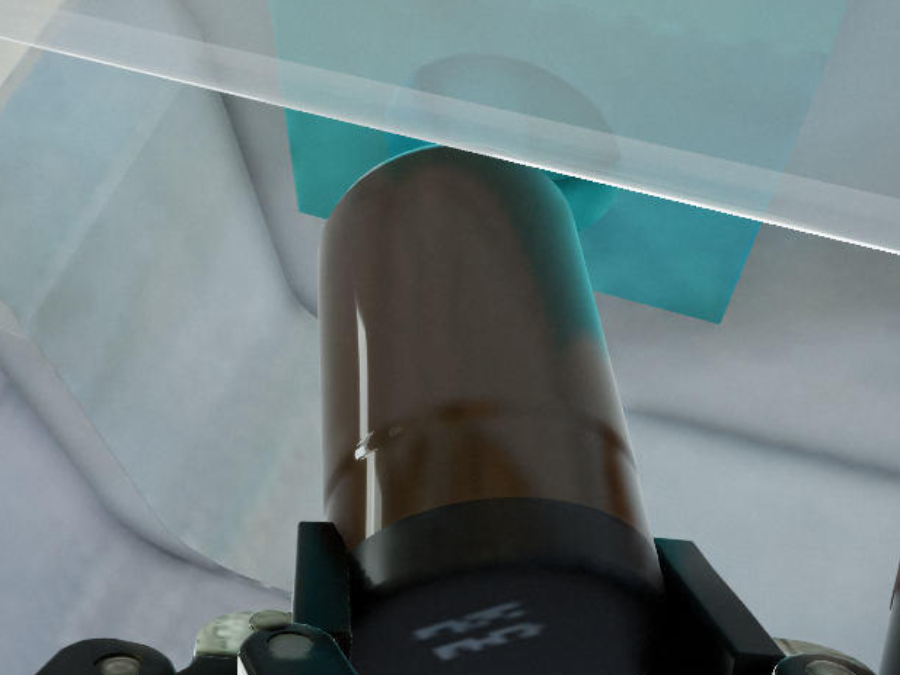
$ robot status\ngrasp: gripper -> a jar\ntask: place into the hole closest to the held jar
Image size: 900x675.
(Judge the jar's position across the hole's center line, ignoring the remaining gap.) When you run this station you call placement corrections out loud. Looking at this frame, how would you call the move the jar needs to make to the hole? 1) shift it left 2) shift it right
2
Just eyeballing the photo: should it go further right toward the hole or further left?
It should go further right.
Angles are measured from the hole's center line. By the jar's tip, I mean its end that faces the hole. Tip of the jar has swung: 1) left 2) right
1
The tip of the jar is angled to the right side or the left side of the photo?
It is angled to the left side.
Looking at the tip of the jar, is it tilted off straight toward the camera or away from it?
Away
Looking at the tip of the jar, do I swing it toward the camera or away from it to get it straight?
Toward
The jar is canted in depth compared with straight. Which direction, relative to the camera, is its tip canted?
Away from the camera
